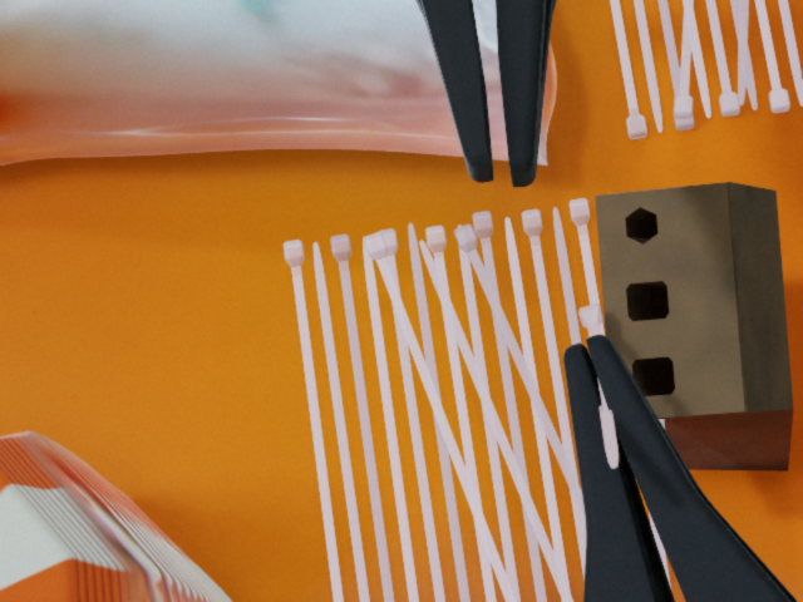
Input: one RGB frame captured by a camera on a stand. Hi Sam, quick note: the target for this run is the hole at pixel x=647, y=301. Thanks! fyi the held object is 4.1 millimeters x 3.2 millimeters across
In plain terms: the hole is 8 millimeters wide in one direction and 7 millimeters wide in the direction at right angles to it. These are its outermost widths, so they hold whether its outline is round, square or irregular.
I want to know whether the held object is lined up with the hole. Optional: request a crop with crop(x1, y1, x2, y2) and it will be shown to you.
crop(490, 210, 690, 410)
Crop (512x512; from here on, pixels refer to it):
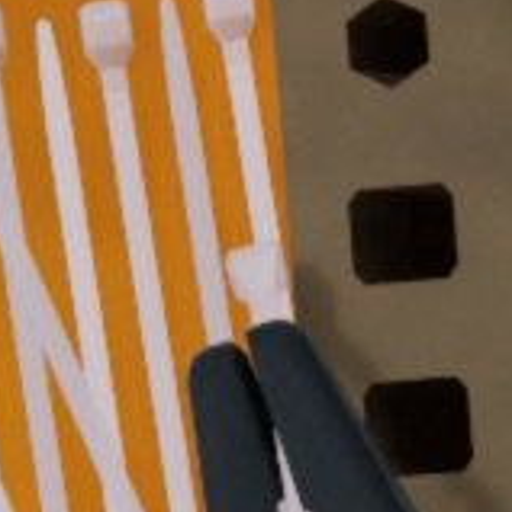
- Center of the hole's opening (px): (402, 234)
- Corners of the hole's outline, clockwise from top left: (346, 191), (451, 181), (459, 277), (354, 286)
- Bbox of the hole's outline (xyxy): [346, 181, 459, 286]
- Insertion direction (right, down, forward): [0.36, 0.01, 0.93]
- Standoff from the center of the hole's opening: 4.7 mm
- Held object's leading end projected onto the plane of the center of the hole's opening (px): (275, 263)

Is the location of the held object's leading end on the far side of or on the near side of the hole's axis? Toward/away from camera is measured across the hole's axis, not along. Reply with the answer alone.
Far side

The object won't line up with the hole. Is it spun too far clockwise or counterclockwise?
It's spun 10° too far counterclockwise.

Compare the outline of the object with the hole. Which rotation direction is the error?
Counterclockwise

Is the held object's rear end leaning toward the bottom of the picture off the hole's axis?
Yes

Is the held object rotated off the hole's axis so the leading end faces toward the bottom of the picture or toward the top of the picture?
Up

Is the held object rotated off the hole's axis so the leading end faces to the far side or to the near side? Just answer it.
Far side

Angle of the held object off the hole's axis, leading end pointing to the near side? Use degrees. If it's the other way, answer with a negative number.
-20
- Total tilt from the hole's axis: 24°
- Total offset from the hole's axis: 10.0 mm
